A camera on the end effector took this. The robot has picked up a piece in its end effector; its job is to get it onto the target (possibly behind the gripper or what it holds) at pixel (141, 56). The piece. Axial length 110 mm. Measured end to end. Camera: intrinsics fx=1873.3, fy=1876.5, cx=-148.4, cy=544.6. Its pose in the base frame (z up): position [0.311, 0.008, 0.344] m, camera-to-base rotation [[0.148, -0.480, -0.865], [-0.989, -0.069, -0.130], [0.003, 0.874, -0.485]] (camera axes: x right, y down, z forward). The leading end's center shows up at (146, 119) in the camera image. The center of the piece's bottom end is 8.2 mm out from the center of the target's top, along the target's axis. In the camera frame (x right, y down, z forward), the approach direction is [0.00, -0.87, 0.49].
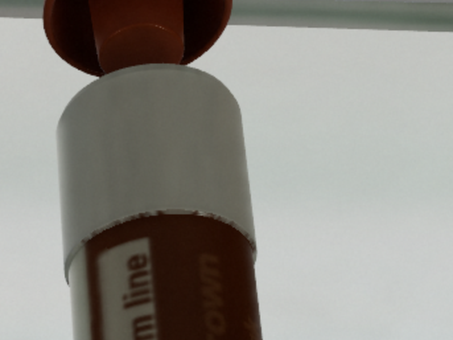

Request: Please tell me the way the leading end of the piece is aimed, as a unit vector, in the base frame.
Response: [0.07, 0.02, -1.00]
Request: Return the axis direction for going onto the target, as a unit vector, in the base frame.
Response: [0.00, 0.00, -1.00]
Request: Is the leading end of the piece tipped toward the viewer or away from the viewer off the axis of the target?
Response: toward
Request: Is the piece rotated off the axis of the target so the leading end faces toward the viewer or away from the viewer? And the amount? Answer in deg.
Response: toward, 4°
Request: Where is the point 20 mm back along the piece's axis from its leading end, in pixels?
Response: (164, 296)
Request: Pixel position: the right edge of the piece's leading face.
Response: (240, 106)
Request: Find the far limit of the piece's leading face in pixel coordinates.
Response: (152, 173)
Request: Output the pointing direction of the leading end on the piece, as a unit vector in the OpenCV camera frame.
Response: [-0.01, -0.91, 0.42]
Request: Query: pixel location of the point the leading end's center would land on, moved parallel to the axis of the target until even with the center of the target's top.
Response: (140, 55)
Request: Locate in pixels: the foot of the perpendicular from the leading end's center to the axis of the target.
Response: (148, 120)
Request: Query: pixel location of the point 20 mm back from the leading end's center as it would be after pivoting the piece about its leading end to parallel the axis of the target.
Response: (164, 287)
